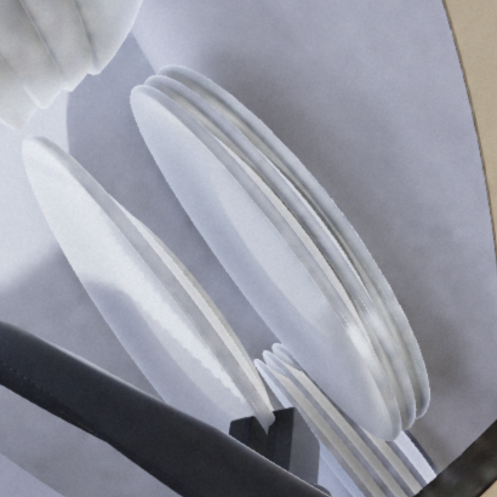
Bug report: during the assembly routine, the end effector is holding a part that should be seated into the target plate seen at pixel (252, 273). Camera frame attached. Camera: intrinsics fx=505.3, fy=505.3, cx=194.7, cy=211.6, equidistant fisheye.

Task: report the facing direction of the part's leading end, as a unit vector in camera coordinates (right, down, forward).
[0.78, -0.52, 0.34]
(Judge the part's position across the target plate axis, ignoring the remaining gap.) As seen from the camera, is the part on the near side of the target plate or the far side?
near
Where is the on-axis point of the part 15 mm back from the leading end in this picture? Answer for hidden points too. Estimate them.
[157, 339]
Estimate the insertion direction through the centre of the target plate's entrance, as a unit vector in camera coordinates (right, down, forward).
[0.81, -0.58, 0.11]
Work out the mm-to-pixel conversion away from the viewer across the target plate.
0.3
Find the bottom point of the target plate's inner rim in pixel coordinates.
[366, 428]
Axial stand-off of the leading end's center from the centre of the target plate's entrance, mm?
42.7 mm
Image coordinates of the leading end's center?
[182, 321]
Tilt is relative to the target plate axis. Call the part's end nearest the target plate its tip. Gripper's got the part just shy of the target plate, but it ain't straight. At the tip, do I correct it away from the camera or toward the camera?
Toward
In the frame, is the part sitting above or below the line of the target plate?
Above
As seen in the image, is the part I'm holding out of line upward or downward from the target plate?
upward
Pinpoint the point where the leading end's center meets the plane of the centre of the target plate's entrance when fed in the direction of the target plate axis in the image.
[254, 269]
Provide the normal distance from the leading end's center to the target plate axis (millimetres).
15.0 mm
